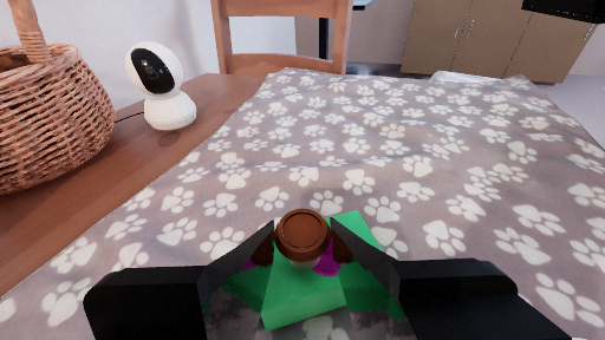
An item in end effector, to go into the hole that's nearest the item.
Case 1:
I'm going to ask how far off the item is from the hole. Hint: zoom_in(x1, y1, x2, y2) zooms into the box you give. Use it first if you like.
zoom_in(220, 170, 360, 310)
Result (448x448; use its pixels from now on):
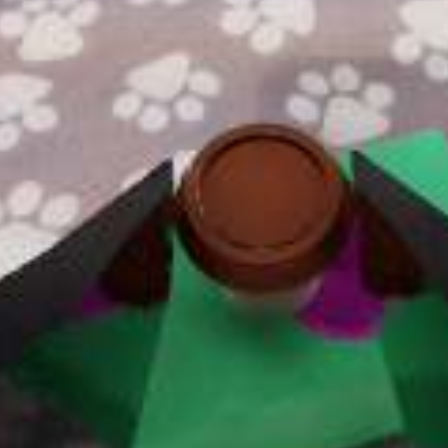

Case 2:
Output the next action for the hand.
Tilt the item's rear end 8° away from the camera, pivoting on its leading end. Move the item 15.0 mm right and 1.7 mm away from the camera. Then push it straight in.

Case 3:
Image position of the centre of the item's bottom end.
(269, 270)

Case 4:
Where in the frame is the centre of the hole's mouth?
(346, 270)

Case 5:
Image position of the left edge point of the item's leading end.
(219, 270)

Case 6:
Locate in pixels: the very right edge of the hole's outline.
(408, 271)

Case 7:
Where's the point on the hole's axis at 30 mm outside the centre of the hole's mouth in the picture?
(350, 174)

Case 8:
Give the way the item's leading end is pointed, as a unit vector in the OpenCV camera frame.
[0.05, 0.68, 0.73]

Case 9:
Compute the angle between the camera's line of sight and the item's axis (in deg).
24°

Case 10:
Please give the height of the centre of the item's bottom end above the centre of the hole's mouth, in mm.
2.5 mm

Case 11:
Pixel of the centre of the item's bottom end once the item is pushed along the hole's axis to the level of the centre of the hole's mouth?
(270, 277)

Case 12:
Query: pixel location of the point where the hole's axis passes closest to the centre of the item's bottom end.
(346, 263)

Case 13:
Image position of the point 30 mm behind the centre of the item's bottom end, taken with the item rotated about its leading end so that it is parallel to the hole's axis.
(263, 172)
